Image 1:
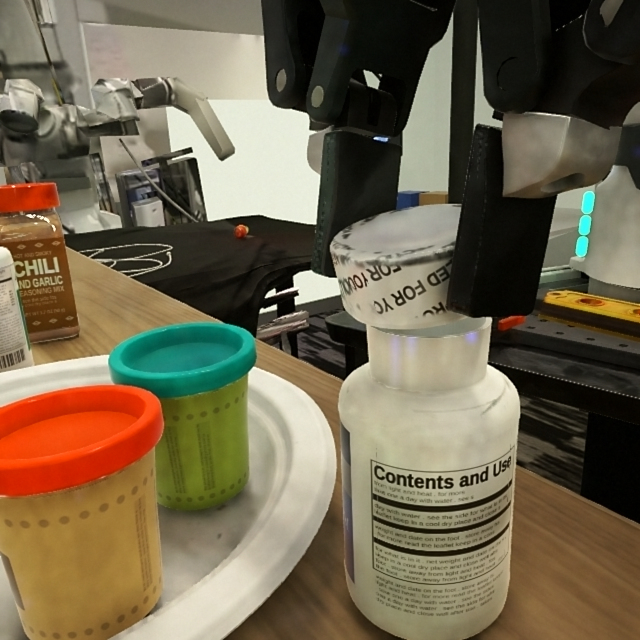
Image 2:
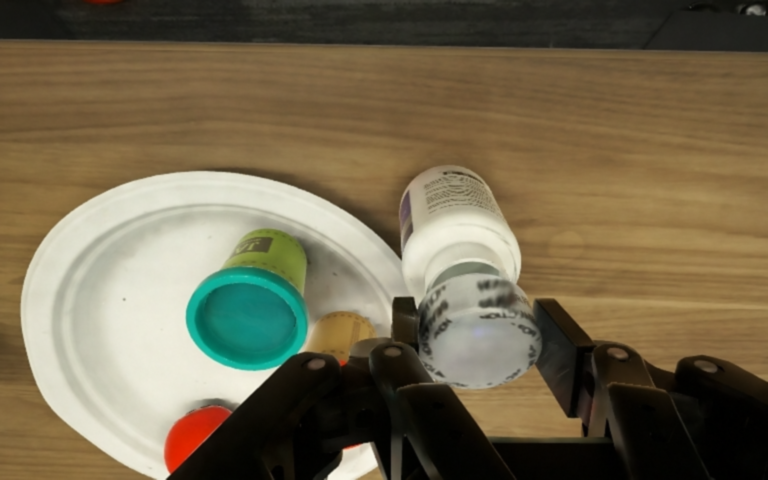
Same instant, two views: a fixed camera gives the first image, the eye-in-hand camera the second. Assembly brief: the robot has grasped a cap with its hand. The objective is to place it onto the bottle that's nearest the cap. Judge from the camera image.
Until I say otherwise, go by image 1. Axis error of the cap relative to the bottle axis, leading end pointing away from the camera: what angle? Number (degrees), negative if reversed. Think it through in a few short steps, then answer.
If it were straight, the cap would be seen about 75° from end-on
It's seen about 66° from end-on
Its back end leans 75 - 66 = 9° toward the camera, so its leading end points away from the camera
So: 9

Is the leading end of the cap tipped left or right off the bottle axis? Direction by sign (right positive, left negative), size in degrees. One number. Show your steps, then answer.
Leading end at (421, 295)
10 mm back along its center line: (416, 257)
If it were straight, that would be at (421, 255)
The difference has a component of 5.5 px left
At about 4.25 px/mm, that's 5.5 / 4.25 = 1.3 mm
Its back end leans asin(1.3 / 10) = 7° that way, so its leading end points right
So: 7

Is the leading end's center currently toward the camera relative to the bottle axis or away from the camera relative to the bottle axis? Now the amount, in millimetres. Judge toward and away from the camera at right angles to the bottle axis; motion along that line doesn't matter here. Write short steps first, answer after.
Image 1: leading end at (421, 295), bottle at (427, 317)
Image 2: leading end at (471, 312), bottle at (469, 297)
Let g be the gap along the axis, d the offset away from image 1's camera, and s the offset to the right in image 1
s ≈ -1.5 mm
In image 1 it looks 5.3 mm out along the axis: 0.96 g + 0.3 d = 5.3
In image 2 it looks 5.2 mm out along the axis: 0.56 g - 0.74 d - 0.37 s = 5.2
Solving: g = 6.1 mm, d = -1.7 mm
So: Toward, 1.7 mm

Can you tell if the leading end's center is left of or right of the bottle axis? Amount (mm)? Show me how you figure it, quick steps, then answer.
Leading end at (421, 295), bottle at (427, 317)
Gap along the axis ≈ 6.1 mm
Pushed straight on, it lands at (421, 319)
Its miss has a component of 6.2 px left
Scale that way ≈ 4.08 px/mm
Offset = 6.2 / 4.08 = 1.5 mm
So: Left, 1.5 mm
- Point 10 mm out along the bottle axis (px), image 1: (427, 278)
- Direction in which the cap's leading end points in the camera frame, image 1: [0.20, 0.89, 0.42]
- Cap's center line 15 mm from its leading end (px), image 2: (478, 347)
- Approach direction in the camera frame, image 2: [0.01, -0.44, 0.90]
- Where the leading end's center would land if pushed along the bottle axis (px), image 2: (469, 302)
